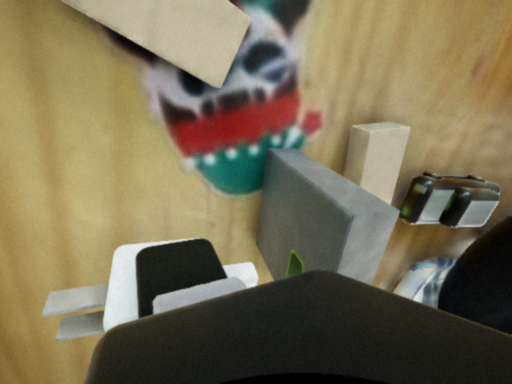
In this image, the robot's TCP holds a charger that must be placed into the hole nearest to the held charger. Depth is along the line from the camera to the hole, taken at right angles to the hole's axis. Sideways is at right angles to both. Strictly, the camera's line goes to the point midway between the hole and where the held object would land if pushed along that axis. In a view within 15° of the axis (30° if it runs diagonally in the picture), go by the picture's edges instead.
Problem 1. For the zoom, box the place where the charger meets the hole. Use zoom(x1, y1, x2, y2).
zoom(20, 94, 310, 384)
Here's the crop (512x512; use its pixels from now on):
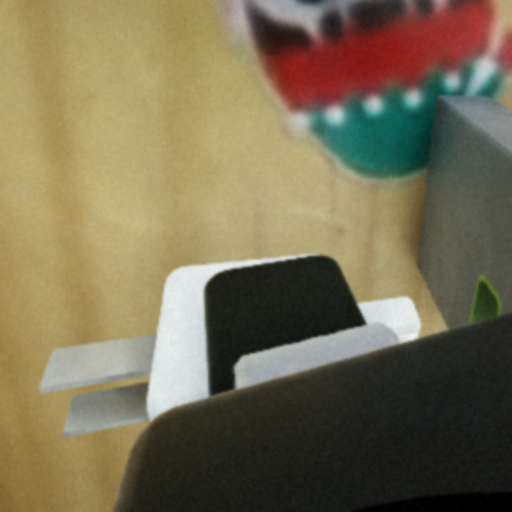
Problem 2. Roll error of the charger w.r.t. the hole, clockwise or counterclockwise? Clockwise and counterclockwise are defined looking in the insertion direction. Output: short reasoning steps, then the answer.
Across its leading end, its midline runs from [405, 315] to [417, 349]
Matched to the hole, that would run from [404, 318] to [418, 346]
So it's rolled about 10° clockwise
=> clockwise
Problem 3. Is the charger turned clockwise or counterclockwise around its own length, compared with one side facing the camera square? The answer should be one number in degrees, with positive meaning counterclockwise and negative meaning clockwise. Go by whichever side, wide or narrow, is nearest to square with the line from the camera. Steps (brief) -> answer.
Across its leading end, its midline runs from [405, 315] to [417, 349]
Square to the camera, that would run from [408, 311] to [414, 352]
So it's rolled about 33° counterclockwise
=> 33
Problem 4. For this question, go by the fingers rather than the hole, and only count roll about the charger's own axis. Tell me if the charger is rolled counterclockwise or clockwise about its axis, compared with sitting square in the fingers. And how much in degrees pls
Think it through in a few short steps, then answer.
Across its leading end, its midline runs from [405, 315] to [417, 349]
Square in the fingers, that would run from [404, 318] to [418, 347]
So it's rolled about 10° clockwise
=> clockwise, 10°
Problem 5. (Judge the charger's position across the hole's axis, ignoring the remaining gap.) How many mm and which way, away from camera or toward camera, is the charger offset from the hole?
2.2 mm toward the camera.
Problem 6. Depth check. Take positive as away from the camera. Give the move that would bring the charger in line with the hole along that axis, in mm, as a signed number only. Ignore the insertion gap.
+2.2
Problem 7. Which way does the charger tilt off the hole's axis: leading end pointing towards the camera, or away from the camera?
away
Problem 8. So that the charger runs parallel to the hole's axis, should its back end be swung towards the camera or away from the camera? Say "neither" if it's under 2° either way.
away
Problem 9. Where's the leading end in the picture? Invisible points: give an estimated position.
[411, 331]
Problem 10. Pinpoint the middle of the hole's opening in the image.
[483, 318]
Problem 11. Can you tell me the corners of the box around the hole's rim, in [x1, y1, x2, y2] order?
[469, 275, 499, 361]
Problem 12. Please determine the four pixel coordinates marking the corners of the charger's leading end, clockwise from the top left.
[412, 291], [425, 325], [410, 371], [399, 337]
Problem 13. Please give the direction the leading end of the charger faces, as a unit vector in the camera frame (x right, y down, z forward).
[0.93, -0.03, 0.37]
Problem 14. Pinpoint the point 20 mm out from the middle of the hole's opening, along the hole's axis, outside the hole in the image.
[395, 332]
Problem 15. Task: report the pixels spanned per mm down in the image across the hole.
4.9
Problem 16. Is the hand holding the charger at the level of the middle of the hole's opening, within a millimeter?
no
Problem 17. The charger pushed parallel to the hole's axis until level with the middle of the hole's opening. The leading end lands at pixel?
[488, 319]
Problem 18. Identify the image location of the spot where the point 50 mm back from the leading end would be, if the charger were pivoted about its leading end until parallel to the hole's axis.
[120, 380]
